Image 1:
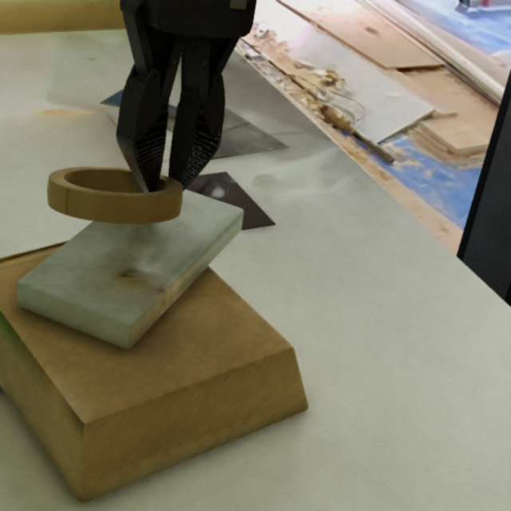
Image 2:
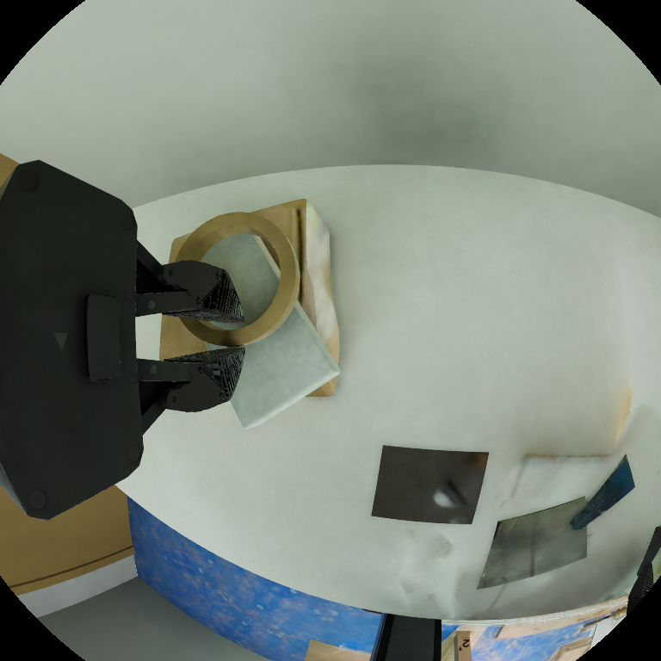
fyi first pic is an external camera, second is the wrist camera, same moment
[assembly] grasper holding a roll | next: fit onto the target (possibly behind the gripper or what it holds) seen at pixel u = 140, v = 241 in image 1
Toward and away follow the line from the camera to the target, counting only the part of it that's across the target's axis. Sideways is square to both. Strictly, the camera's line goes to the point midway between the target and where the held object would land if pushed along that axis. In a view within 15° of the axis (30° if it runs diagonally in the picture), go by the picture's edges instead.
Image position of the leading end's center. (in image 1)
(114, 207)

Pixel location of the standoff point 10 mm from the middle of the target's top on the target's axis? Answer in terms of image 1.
(141, 230)

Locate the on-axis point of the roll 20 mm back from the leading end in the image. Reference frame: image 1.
(116, 180)

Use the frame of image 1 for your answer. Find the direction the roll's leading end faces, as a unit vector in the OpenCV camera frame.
[-0.11, 0.96, 0.27]

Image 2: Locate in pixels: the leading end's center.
(237, 281)

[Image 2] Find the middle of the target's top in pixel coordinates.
(235, 307)

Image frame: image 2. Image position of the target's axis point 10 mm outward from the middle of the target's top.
(228, 304)

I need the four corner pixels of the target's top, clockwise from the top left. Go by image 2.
(176, 266), (238, 209), (334, 371), (243, 429)

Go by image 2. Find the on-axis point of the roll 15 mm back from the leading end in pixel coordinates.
(230, 277)

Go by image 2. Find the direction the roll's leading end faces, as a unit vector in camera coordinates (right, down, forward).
[0.04, 0.01, 1.00]

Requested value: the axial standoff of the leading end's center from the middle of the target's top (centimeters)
2.3 cm

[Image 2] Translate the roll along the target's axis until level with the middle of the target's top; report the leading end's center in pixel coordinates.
(253, 289)

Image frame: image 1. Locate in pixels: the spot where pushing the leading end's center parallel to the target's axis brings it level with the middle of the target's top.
(113, 233)

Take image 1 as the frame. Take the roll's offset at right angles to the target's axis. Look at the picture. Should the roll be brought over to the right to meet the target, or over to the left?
right

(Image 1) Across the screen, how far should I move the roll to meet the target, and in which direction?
20 mm to the right

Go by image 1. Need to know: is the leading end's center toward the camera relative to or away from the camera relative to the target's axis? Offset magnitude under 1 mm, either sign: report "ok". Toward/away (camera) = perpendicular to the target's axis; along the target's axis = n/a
Away

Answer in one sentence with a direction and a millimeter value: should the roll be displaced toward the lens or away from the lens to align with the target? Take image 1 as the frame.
It should be displaced 8 mm toward the lens.

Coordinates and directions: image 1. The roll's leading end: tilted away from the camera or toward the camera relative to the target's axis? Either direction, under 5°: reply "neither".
Toward

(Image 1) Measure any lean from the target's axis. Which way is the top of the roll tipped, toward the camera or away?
away

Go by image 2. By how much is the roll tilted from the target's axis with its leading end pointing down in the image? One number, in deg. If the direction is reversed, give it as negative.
-1.9
